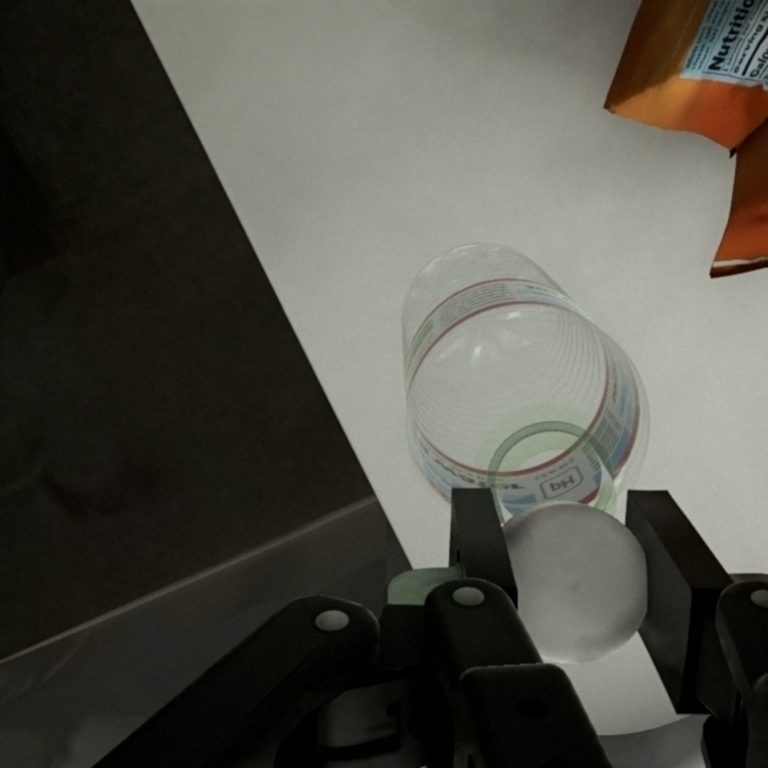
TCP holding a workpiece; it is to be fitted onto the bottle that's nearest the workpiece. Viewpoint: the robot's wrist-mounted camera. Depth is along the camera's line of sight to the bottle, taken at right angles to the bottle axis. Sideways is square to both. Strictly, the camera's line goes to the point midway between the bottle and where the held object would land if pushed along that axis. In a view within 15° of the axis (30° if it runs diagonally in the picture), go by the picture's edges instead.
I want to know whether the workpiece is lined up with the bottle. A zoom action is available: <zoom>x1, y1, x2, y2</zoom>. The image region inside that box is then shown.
<zoom>350, 330, 710, 690</zoom>
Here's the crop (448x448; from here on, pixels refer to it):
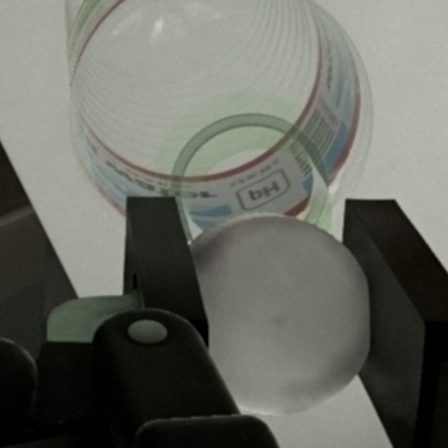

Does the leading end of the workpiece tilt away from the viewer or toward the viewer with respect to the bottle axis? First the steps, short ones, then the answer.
Leading end at (261, 307)
10 mm back along its center line: (275, 314)
If it were straight, that would be at (274, 343)
The difference has a component of 23.8 px toward the viewer
At about 6.59 px/mm, that's 23.8 / 6.59 = 3.6 mm
Its back end leans asin(3.6 / 10) = 21° that way, so its leading end points away from the viewer
So: away

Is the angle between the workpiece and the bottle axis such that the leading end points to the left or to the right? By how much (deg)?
left, 9 deg

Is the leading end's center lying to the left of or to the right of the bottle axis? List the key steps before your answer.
Leading end at (261, 307), bottle at (249, 190)
Gap along the axis ≈ 39.2 mm
Pushed straight on, it lands at (223, 198)
Its miss has a component of 27.2 px to the left
Scale that way ≈ 5.7 px/mm
Offset = 27.2 / 5.7 = 4.8 mm
So: left

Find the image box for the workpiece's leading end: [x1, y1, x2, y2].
[167, 212, 356, 404]

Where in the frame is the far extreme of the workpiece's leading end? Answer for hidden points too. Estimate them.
(301, 396)

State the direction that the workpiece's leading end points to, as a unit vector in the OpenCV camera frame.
[0.00, 0.11, 0.99]

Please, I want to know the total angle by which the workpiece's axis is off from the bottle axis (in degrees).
23 deg
